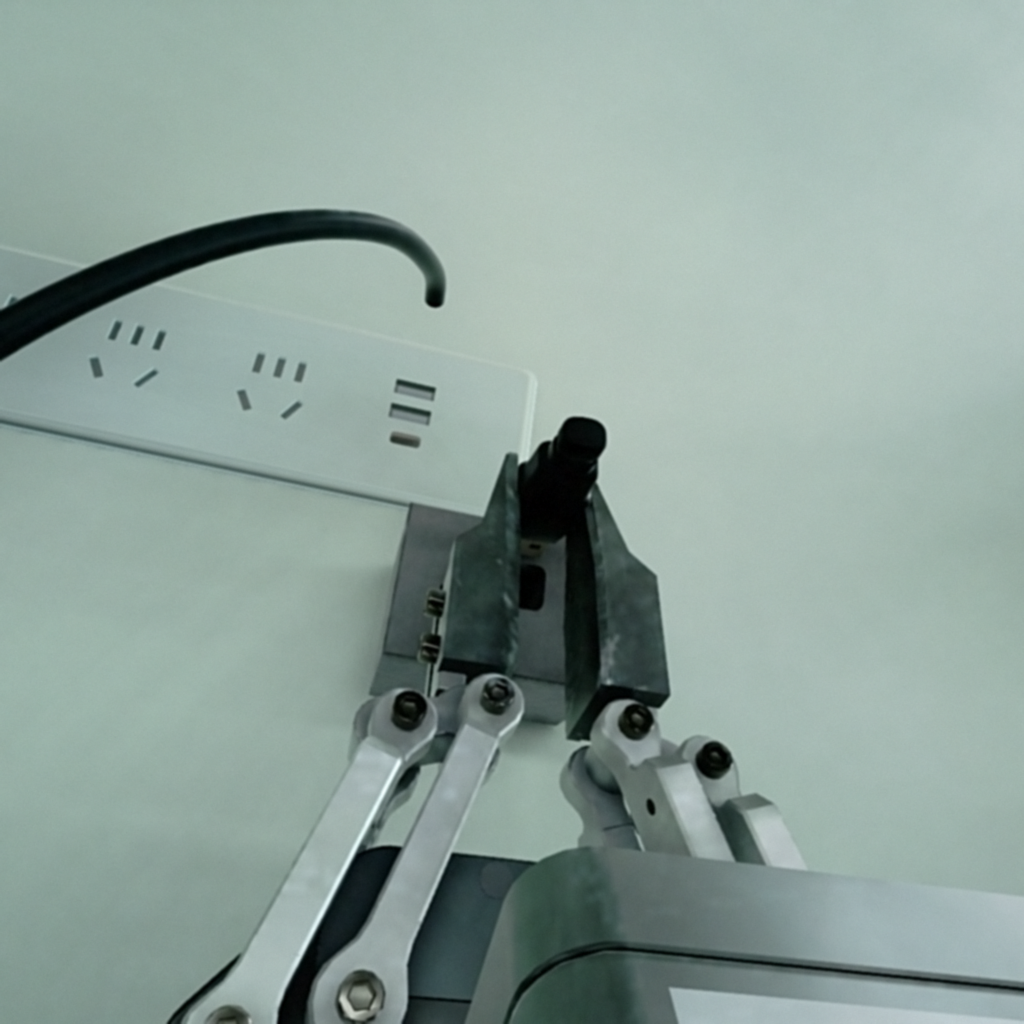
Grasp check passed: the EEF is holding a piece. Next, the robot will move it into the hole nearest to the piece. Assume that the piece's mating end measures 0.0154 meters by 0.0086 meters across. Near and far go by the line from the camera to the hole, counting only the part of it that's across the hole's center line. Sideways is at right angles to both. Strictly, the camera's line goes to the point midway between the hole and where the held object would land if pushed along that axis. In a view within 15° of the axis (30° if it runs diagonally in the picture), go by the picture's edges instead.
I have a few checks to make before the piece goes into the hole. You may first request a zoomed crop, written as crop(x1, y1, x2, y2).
crop(390, 420, 660, 690)
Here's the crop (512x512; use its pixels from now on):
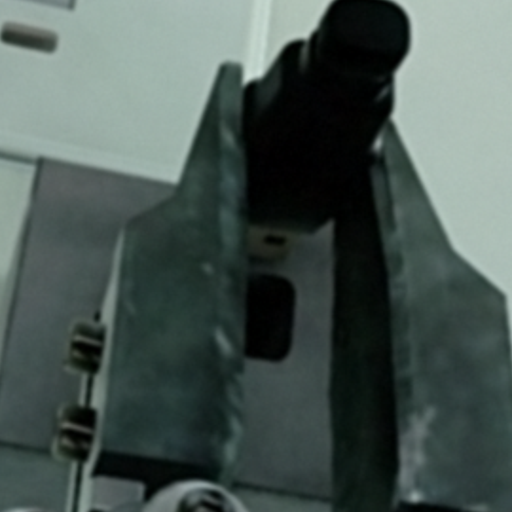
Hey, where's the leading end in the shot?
(241, 238)
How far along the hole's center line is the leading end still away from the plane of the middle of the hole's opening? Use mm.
0.1 mm
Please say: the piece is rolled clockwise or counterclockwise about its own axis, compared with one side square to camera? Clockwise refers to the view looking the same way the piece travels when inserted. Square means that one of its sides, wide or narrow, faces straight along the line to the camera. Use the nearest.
Counterclockwise
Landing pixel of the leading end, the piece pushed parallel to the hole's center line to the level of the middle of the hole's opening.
(241, 238)
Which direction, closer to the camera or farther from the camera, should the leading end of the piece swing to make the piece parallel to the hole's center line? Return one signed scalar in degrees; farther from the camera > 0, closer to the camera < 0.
-0.4
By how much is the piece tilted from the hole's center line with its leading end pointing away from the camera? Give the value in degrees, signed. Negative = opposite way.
0.4
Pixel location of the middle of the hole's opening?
(223, 308)
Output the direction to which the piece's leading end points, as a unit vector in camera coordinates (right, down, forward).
[-0.23, 0.42, 0.88]
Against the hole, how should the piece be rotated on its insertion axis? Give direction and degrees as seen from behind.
Clockwise 2.9°
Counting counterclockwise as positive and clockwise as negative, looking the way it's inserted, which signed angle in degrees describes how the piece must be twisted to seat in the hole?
-2.9°
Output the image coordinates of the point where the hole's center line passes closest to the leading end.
(223, 307)
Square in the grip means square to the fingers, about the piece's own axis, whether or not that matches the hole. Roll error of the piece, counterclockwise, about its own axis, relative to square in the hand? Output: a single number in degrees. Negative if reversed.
2.4
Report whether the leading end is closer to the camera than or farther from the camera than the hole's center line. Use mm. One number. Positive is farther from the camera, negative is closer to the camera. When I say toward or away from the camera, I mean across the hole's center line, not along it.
9.7
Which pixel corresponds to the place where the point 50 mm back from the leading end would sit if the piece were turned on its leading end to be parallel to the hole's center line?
(360, 40)
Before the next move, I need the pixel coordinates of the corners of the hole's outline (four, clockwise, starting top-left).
(157, 252), (297, 279), (289, 364), (145, 337)
